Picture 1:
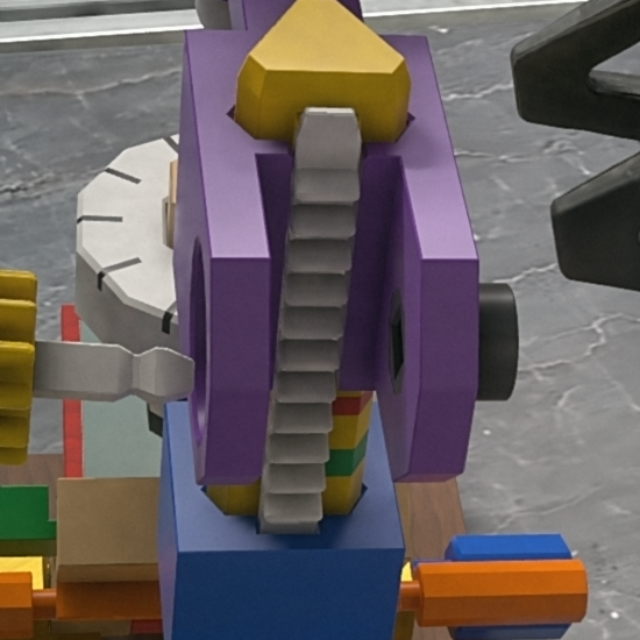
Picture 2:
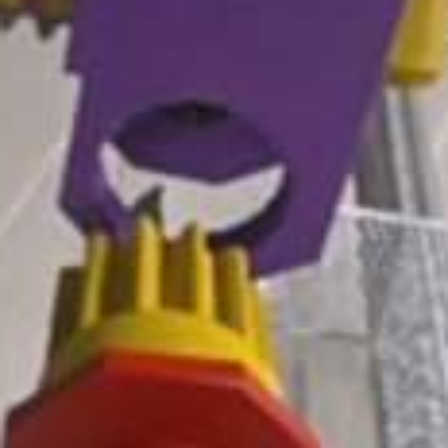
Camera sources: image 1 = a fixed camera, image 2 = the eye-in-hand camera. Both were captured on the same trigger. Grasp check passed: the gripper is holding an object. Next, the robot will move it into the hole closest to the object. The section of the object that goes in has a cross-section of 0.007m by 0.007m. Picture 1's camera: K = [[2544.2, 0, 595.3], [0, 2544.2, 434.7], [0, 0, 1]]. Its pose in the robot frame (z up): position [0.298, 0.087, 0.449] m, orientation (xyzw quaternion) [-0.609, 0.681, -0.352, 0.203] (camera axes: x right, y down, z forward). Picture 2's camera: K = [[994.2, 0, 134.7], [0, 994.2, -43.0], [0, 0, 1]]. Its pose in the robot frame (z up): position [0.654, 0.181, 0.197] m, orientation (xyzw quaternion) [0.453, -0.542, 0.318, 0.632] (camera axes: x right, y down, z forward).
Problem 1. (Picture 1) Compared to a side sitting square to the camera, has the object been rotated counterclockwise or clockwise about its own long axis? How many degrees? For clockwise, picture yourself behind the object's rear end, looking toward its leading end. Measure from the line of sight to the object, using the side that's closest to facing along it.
Counterclockwise, 10 degrees
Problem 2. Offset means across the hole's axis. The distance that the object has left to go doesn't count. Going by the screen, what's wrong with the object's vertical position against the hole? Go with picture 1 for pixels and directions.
It's low
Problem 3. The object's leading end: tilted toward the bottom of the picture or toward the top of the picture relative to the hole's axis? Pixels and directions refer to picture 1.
Down
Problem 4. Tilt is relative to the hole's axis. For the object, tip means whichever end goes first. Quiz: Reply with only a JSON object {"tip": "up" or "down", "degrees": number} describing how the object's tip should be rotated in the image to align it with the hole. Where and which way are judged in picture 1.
{"tip": "up", "degrees": 4}
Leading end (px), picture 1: (192, 378)
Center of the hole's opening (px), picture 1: (397, 341)
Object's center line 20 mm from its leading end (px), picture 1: (46, 369)
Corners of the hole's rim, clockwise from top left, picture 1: (399, 307), (402, 359), (394, 376), (391, 325)
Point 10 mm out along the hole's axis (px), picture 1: (327, 342)
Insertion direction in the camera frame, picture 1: [0.97, -0.01, 0.23]
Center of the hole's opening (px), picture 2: (196, 89)
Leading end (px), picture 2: (159, 198)
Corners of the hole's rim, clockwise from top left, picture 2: (165, 89), (195, 62), (227, 89), (197, 116)
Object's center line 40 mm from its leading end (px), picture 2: (157, 409)
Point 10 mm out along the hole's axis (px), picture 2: (194, 120)
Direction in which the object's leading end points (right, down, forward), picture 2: [0.03, -0.36, 0.93]
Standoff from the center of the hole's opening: 28.8 mm
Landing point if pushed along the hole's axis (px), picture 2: (170, 98)
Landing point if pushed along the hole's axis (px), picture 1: (396, 377)
